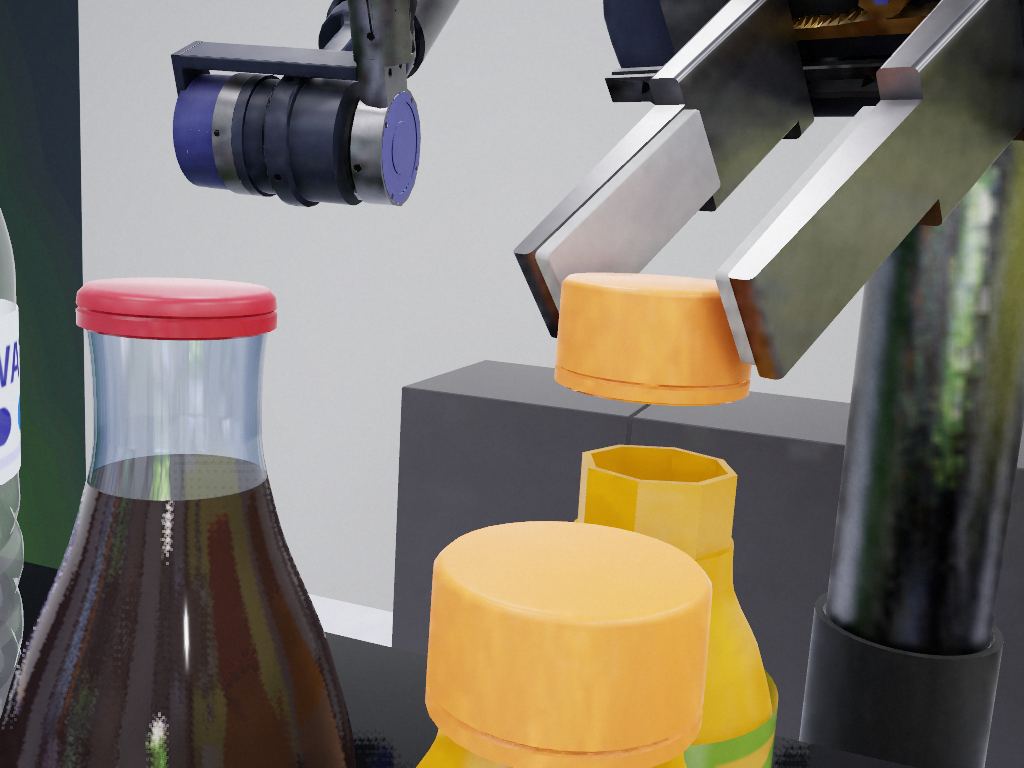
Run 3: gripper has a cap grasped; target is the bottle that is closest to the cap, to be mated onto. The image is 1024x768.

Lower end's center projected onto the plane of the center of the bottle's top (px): [643, 465]

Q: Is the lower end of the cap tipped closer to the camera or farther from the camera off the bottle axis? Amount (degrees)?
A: Farther, 0.3°
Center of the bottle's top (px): [657, 463]
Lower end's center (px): [650, 386]
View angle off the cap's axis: 79.9°
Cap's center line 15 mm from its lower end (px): [657, 297]
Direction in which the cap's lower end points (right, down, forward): [-0.06, 0.98, 0.18]

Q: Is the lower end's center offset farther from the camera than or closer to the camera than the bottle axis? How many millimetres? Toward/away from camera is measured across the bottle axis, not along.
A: Closer, 2.1 mm
